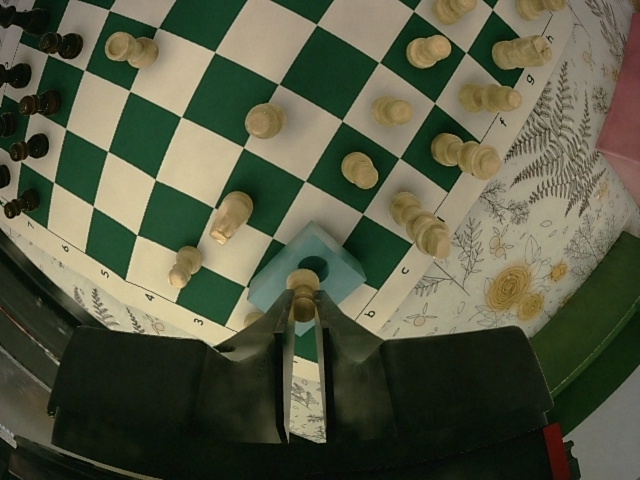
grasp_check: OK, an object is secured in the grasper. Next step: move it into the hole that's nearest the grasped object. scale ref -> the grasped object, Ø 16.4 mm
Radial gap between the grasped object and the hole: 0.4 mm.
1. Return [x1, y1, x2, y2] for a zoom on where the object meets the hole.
[240, 240, 360, 360]
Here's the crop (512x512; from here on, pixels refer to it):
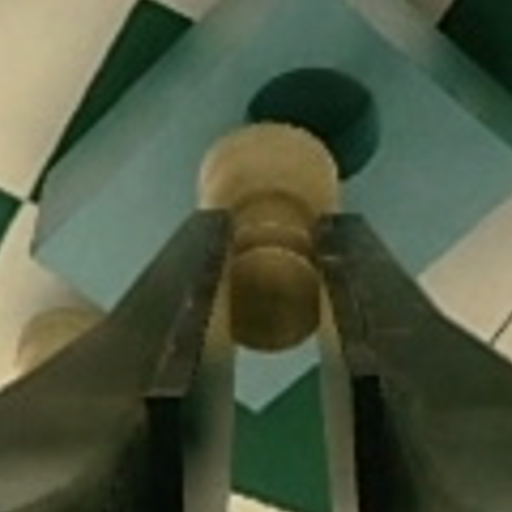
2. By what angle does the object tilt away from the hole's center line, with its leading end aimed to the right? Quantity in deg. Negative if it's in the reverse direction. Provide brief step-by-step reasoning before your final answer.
Leading end at [268, 182]
20 mm back along its center line: [269, 280]
If it were straight, that would be at [272, 282]
The difference has a component of 2.9 px to the left
At about 9.5 px/mm, that's 2.9 / 9.5 = 0.3 mm
Its tail end leans asin(0.3 / 20) = 1° that way, so its leading end points to the right
So: 1
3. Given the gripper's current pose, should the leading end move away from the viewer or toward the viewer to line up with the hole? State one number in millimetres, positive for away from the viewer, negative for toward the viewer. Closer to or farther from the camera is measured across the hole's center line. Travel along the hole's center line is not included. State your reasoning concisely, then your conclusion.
Leading end at [268, 182], hole at [311, 130]
Gap along the axis ≈ 6.9 mm
Pushed straight in, it lands at [266, 152]
Its miss has a component of 19.4 px away from the viewer
Scale that way ≈ 7.05 px/mm
Offset = 19.4 / 7.05 = 2.8 mm
So: -2.8
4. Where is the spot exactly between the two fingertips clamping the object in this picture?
[267, 197]
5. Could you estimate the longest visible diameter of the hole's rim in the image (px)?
141 px
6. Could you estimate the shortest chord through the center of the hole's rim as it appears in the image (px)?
121 px
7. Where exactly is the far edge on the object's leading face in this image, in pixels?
[273, 239]
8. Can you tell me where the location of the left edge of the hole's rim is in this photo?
[241, 134]
